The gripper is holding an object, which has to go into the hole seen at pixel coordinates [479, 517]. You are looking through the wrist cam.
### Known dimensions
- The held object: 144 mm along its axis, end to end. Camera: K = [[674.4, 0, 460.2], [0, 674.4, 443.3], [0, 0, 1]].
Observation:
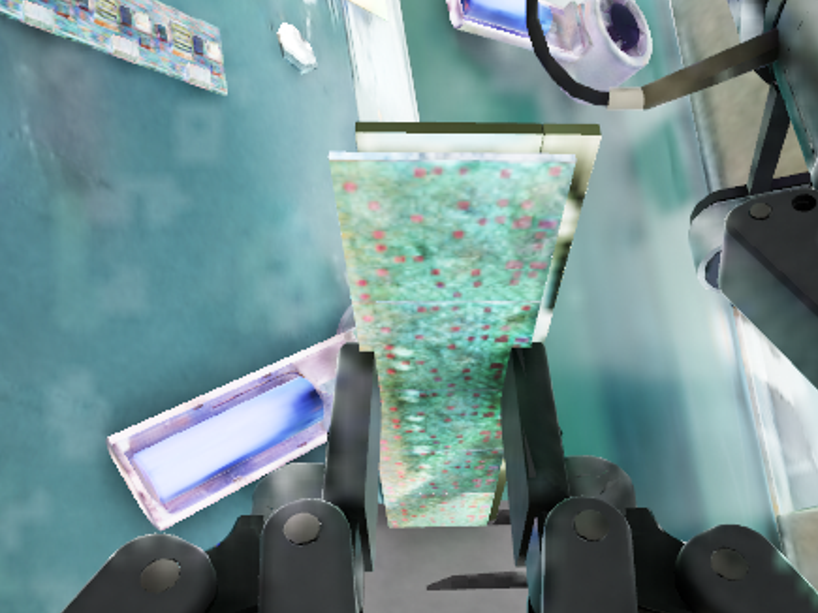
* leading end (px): [442, 520]
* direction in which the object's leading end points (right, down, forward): [-0.04, 0.43, 0.90]
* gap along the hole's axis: 0.5 mm
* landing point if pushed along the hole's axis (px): [442, 521]
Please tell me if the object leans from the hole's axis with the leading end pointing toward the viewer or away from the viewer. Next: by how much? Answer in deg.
away, 1.1°
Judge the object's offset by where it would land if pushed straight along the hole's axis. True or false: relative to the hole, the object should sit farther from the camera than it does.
True
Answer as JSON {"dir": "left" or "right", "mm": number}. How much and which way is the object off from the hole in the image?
{"dir": "left", "mm": 11.6}
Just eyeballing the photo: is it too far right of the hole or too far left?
It's too far left.
